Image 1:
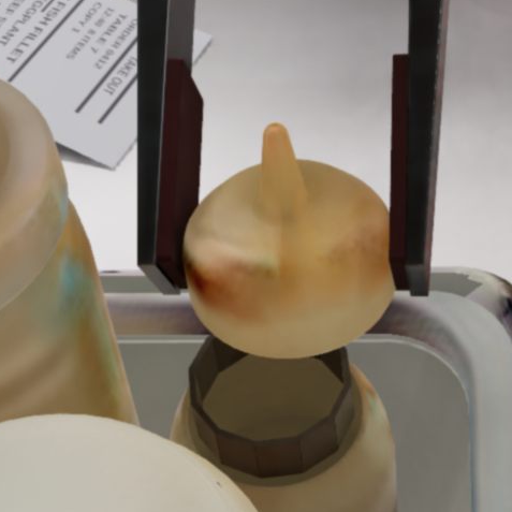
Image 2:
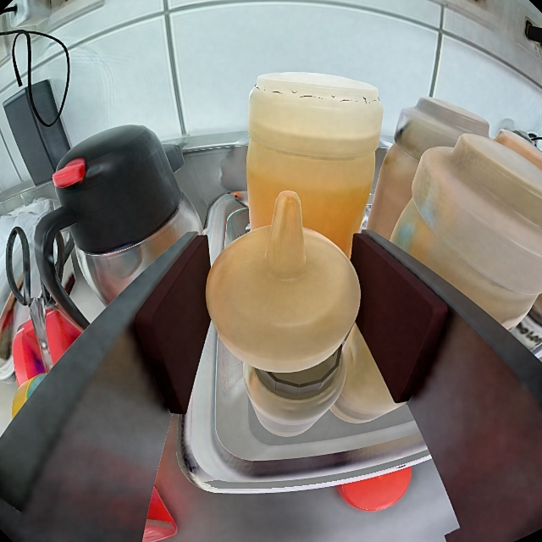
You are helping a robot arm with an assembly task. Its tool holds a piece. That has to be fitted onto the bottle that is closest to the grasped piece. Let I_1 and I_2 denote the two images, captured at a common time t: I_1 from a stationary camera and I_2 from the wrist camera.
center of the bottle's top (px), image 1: (269, 376)
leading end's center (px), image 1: (293, 281)
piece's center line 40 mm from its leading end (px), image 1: (275, 132)
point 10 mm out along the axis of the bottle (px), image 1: (265, 349)
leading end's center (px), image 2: (282, 306)
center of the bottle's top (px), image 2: (299, 345)
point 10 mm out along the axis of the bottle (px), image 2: (301, 334)
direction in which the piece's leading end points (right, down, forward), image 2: [0.01, 0.60, 0.80]
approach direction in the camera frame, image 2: [0.02, 0.66, 0.75]
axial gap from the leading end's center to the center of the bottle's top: 32.2 mm
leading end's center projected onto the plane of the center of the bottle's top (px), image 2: (281, 349)
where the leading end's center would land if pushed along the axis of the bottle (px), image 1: (303, 371)
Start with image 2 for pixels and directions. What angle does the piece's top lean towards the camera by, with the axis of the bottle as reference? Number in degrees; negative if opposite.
4
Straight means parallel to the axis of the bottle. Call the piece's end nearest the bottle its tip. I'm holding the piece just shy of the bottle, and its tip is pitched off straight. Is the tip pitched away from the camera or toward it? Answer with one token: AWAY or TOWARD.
AWAY
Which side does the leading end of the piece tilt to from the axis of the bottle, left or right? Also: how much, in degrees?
left, 1 degree
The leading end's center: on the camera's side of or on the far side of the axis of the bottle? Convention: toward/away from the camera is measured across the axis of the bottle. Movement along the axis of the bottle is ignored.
camera's side
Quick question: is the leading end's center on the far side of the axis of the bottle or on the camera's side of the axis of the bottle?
camera's side
